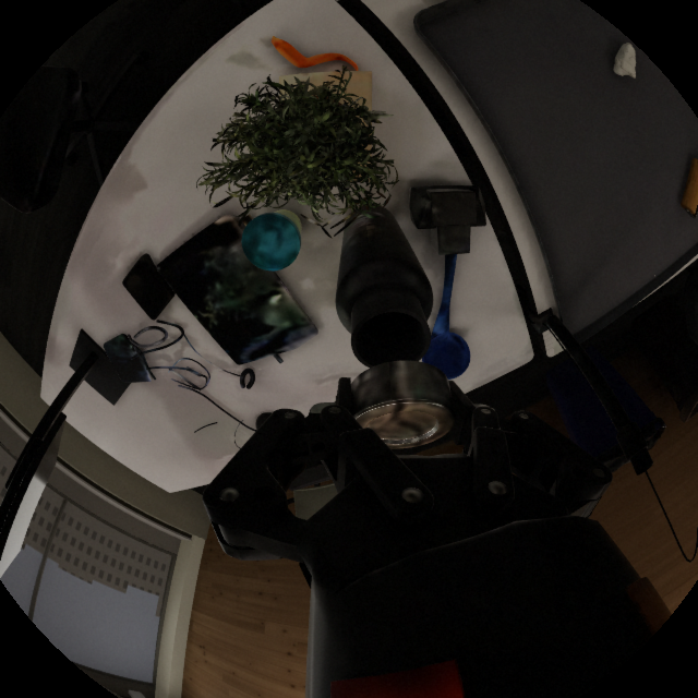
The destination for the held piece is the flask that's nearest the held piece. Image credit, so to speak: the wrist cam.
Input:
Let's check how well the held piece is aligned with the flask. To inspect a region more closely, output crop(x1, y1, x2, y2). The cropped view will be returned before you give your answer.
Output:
crop(280, 290, 480, 490)
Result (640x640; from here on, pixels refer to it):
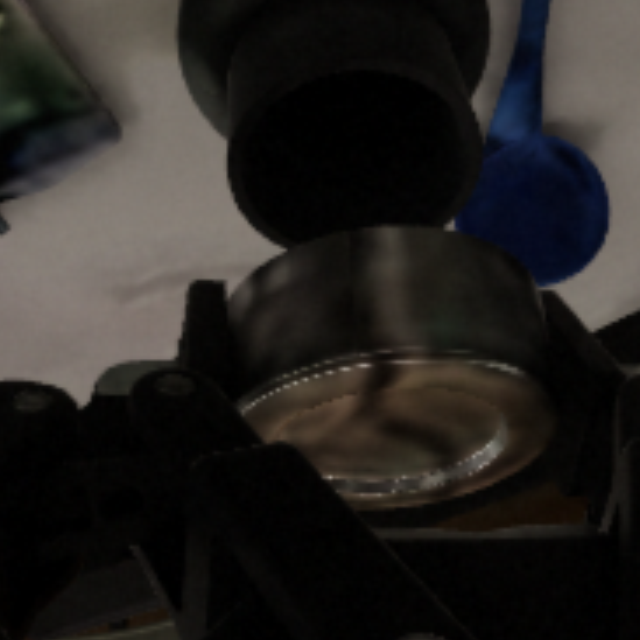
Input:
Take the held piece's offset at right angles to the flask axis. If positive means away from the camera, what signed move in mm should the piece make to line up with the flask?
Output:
-14.4 mm
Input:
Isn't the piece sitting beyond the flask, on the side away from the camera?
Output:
Yes
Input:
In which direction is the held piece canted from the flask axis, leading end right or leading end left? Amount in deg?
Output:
3° right
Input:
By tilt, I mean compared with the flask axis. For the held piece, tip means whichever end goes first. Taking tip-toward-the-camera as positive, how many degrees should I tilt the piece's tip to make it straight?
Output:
-9 degrees
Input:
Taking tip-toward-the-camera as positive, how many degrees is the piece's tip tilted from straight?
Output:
9 degrees
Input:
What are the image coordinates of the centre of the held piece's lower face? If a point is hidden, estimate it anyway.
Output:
[381, 325]
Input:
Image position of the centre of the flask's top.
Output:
[356, 168]
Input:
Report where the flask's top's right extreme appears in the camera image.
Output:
[484, 147]
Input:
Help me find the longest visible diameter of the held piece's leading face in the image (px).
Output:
321
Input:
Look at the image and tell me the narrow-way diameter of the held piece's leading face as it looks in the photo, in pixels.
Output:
178
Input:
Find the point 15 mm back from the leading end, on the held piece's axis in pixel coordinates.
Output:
[388, 401]
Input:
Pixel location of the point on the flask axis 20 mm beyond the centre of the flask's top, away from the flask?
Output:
[368, 241]
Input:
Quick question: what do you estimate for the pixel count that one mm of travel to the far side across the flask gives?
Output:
4.3
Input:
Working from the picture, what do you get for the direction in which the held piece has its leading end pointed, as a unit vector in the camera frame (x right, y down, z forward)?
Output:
[0.02, -0.74, 0.67]
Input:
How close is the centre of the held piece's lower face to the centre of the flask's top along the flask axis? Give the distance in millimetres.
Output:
26.4 mm
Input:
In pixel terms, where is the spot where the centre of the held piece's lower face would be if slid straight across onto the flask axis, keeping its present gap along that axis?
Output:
[372, 267]
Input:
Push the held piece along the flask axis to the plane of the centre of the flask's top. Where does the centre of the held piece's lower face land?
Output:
[366, 226]
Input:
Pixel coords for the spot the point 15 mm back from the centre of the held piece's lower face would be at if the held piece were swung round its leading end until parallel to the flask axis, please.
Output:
[391, 393]
